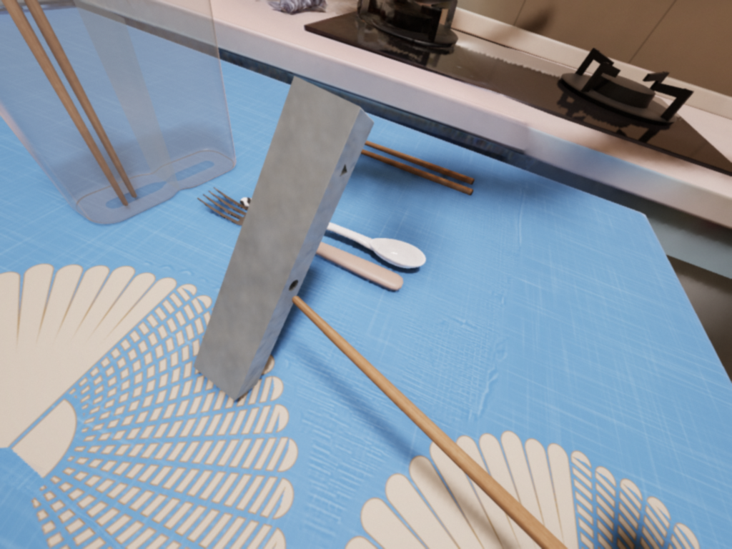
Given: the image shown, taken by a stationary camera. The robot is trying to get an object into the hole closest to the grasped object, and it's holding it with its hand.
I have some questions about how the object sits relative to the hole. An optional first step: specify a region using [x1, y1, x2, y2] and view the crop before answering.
[260, 260, 360, 360]
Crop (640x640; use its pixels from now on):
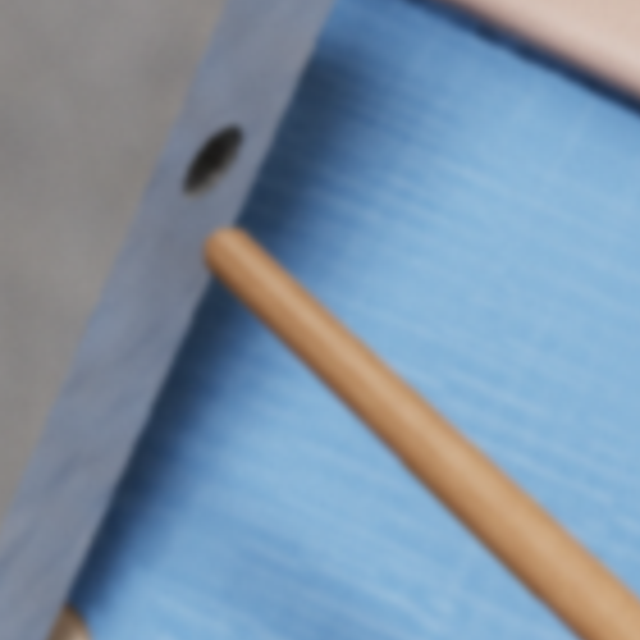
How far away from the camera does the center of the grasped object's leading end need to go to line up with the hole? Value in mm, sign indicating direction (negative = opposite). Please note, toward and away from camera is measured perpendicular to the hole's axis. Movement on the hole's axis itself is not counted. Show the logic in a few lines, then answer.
Leading end at [214, 239], hole at [213, 162]
Gap along the axis ≈ 4.6 mm
Pushed straight in, it lands at [166, 206]
Its miss has a component of 11.6 px toward the camera
Scale that way ≈ 5.25 px/mm
Offset = 11.6 / 5.25 = 2.2 mm
=> +2.2
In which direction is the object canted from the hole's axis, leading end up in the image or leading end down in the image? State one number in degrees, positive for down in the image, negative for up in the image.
-9
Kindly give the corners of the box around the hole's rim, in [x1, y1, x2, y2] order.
[182, 124, 242, 200]
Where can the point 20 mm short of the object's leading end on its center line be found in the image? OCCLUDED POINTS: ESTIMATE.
[403, 420]
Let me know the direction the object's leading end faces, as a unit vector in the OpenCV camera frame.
[-0.74, -0.65, 0.19]
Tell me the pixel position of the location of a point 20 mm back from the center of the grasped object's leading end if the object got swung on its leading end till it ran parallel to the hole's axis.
[428, 385]
